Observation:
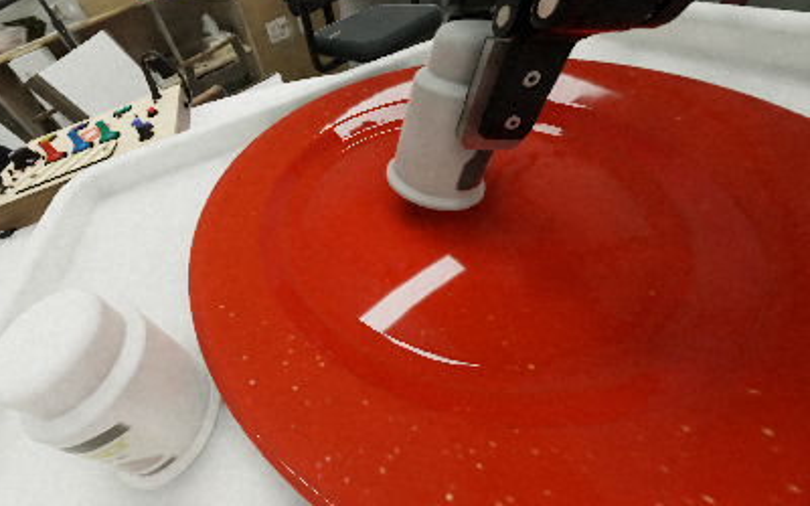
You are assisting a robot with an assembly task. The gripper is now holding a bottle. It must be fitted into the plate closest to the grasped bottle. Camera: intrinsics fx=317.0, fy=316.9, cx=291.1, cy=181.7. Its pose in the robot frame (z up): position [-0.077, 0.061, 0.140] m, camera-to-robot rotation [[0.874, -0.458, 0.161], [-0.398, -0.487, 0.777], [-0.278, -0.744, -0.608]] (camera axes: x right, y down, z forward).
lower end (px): (432, 180)
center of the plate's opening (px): (440, 190)
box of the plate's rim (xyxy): [262, 97, 752, 420]
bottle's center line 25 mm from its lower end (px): (447, 136)
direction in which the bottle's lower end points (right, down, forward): [0.02, 0.78, 0.62]
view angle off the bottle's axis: 55°
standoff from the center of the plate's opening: 6 mm
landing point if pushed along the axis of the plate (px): (432, 189)
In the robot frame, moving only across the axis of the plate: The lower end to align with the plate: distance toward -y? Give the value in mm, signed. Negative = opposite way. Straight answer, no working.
4
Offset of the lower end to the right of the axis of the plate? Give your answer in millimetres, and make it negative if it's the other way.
-4
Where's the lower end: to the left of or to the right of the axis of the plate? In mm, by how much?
4 mm left
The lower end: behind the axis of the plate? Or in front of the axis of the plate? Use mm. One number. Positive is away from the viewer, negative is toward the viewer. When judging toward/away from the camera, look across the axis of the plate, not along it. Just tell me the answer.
1
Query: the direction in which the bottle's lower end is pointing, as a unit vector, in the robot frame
[-0.24, 0.09, -0.96]
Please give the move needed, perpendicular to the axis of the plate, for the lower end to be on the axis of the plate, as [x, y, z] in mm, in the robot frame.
[1.9, -3.5, 0.0]
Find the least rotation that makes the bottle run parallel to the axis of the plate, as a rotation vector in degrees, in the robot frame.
[-5, -14, 0]
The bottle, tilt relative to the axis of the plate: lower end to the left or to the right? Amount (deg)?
14° left
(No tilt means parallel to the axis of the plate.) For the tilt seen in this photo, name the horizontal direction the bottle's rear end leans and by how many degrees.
Right, 14°
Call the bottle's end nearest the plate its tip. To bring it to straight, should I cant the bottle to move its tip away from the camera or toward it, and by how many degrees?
Tip away from the camera, 6°
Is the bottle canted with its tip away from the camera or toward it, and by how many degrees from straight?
Tip toward the camera, 6°
